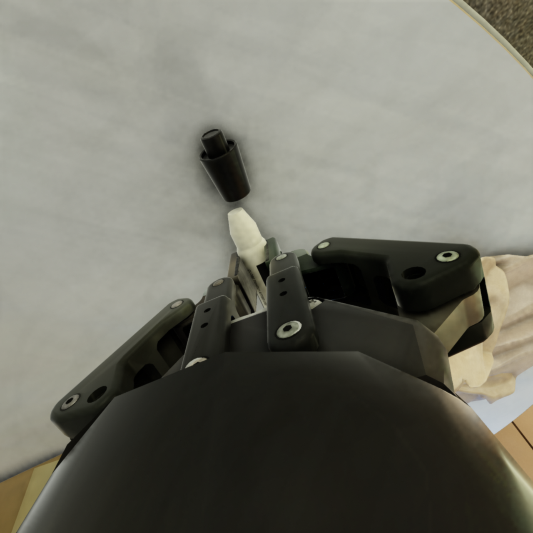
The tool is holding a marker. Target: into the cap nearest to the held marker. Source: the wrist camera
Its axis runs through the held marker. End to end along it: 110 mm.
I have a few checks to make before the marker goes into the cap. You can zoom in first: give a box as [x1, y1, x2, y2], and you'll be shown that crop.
[150, 160, 310, 320]
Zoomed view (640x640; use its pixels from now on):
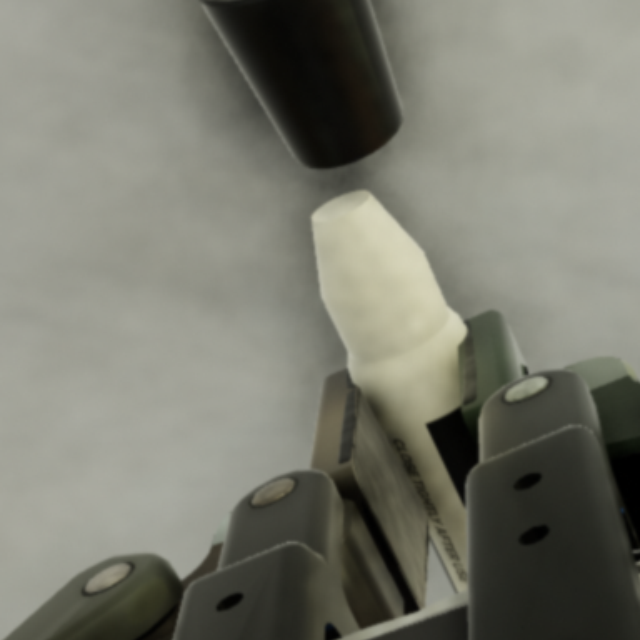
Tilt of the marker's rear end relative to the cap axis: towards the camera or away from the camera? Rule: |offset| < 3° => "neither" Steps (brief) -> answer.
Leading end at x=340, y=206
30 mm back along its center line: x=430, y=400
If it were straight, that would be at x=420, y=374
The difference has a component of 32.1 px towards the camera
At about 4.6 px/mm, that's 32.1 / 4.6 = 7.0 mm
Its rear end leans asin(7.0 / 30) = 13° that way, so its leading end points away from the camera
Final answer: Towards
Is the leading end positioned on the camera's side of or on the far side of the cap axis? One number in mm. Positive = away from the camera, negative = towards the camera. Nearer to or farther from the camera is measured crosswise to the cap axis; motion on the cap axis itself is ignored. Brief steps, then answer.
Leading end at x=340, y=206, cap at x=347, y=130
Gap along the axis ≈ 6.4 mm
Pushed straight in, it lands at x=320, y=164
Its miss has a component of 19.4 px towards the camera
Scale that way ≈ 3.94 px/mm
Offset = 19.4 / 3.94 = 4.9 mm
Final answer: -4.9
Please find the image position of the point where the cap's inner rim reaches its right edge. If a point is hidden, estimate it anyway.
x=400, y=106
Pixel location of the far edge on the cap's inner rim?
x=335, y=106
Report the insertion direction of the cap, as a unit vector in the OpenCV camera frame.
[-0.31, -0.67, -0.67]
